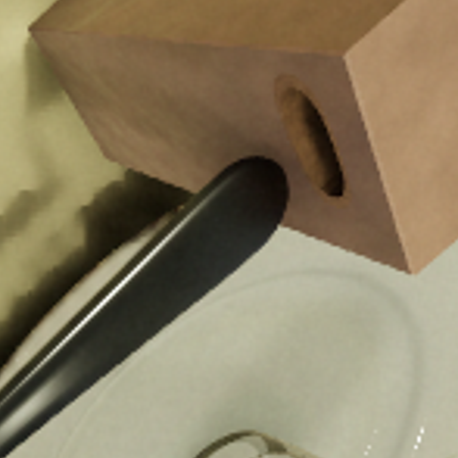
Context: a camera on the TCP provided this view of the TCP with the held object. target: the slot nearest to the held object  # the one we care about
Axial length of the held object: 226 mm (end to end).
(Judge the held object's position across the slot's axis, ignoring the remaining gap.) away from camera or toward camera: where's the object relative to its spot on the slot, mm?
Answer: away from camera, 12.9 mm
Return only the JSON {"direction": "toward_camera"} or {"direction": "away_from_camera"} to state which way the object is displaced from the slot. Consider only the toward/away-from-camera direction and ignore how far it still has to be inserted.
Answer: {"direction": "away_from_camera"}
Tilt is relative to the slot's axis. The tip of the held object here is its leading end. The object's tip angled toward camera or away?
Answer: away
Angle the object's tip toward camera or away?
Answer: toward
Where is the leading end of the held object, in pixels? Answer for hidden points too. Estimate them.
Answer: (284, 173)
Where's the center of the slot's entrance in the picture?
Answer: (313, 145)
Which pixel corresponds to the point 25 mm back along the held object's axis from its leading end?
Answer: (185, 262)
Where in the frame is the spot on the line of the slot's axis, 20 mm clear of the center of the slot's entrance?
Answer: (222, 225)
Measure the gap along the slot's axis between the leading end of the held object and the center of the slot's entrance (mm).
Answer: 0.4 mm
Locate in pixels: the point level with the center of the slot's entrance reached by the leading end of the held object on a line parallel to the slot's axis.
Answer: (285, 171)
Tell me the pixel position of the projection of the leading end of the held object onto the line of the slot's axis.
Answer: (311, 146)
